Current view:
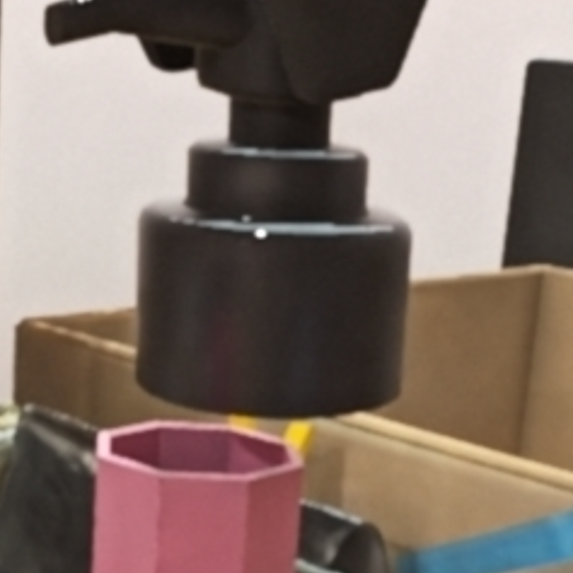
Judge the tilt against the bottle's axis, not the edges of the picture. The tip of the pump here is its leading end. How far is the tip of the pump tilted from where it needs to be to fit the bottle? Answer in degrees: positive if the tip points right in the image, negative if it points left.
+2.1°
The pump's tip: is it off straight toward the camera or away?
Away, by 3.5°.
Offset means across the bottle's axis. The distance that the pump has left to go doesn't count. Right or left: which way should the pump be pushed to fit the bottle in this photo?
It should be pushed to the left.
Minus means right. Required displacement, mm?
9 mm
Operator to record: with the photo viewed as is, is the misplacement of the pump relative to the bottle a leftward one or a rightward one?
Rightward
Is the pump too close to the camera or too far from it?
Too close
